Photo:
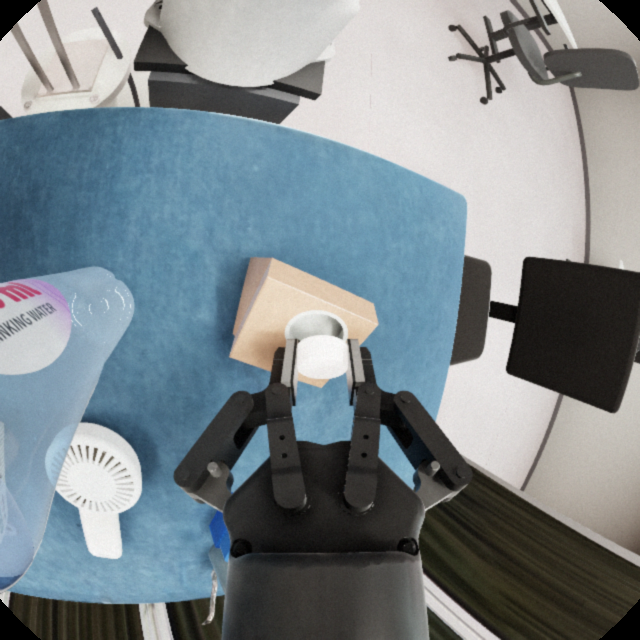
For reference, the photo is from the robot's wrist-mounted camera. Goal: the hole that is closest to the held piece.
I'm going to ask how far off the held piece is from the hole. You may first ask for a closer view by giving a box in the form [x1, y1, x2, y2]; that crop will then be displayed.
[250, 270, 390, 410]
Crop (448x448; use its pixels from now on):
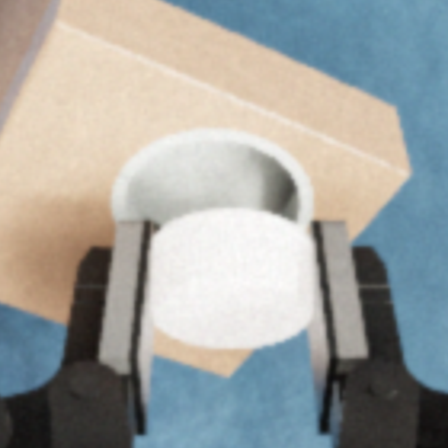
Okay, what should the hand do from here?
Tilt the held piece's rear end 14.8 degrees to the near side, pivoting on its leading end. Shift the held piece 0.38 cm left and 0.33 cm to the far side. Then slide it straight in.
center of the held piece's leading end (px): (231, 250)
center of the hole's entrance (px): (212, 207)
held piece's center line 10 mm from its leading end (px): (231, 296)
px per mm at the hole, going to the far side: 3.4
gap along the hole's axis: 1.58 cm
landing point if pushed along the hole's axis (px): (230, 195)
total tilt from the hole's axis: 14.8 degrees
